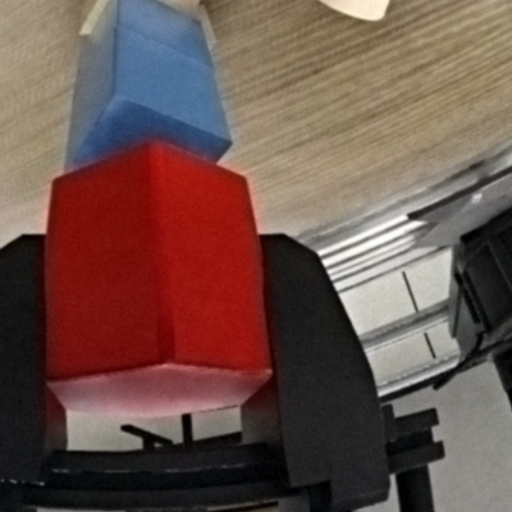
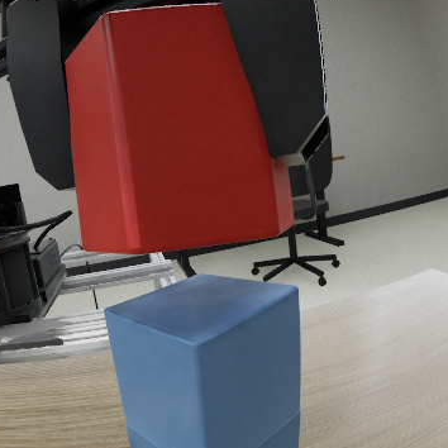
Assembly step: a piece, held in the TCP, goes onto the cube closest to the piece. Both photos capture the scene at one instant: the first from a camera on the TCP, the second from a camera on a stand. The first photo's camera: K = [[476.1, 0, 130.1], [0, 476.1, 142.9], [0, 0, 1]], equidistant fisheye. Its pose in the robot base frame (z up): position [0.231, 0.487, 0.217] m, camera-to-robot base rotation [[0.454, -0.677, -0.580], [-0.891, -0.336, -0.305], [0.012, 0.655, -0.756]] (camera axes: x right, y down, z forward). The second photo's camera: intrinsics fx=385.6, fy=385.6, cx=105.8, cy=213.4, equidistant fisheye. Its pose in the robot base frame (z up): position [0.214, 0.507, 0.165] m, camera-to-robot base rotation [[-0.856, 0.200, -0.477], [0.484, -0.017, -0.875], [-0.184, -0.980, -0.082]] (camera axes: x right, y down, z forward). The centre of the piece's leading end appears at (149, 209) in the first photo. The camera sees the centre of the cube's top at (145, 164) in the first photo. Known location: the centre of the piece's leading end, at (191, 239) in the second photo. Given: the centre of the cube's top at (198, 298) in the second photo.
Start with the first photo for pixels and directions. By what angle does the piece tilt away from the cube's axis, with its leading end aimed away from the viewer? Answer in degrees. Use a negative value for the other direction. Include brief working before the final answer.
If it were straight, the piece would be seen about 49° from end-on
It's seen about 56° from end-on
Its rear end leans 56 - 49 = 7° away from the viewer, so its leading end points toward the viewer
So: -7

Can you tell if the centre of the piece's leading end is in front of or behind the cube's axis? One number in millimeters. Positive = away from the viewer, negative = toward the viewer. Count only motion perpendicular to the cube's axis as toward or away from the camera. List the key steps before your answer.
The first photo: leading end at (149, 209), cube at (145, 164)
The second photo: leading end at (191, 239), cube at (198, 298)
Let g be the gap along the axis, d the offset away from the first photo's camera, and s the offset to the right in the first photo
s ≈ 0.4 mm
In the first photo it looks 9.6 mm out along the axis: 0.69 g + 0.72 d = 9.6
In the second photo it looks 11.9 mm out along the axis: 0.94 g + 0.31 d + 0.11 s = 11.9
Solving: g = 12.0 mm, d = 1.8 mm
So: 1.8

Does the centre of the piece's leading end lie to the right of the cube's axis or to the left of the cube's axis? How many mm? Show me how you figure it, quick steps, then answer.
Leading end at (149, 209), cube at (145, 164)
Gap along the axis ≈ 11.9 mm
Pushed straight on, it lands at (147, 170)
Its miss has a component of 1.6 px to the right
Scale that way ≈ 4.33 px/mm
Offset = 1.6 / 4.33 = 0.4 mm
So: right, 0.4 mm

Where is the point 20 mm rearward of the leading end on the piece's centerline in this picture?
(152, 294)

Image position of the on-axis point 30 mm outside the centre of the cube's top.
(150, 274)

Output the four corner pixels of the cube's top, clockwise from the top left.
(113, 92), (236, 143), (170, 220), (59, 184)

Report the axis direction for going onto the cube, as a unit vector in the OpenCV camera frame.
[-0.01, -0.65, 0.76]

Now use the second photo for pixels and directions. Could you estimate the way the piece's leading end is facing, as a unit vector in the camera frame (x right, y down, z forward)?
[0.12, 0.99, -0.02]

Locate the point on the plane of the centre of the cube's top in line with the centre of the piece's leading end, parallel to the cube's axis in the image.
(199, 295)
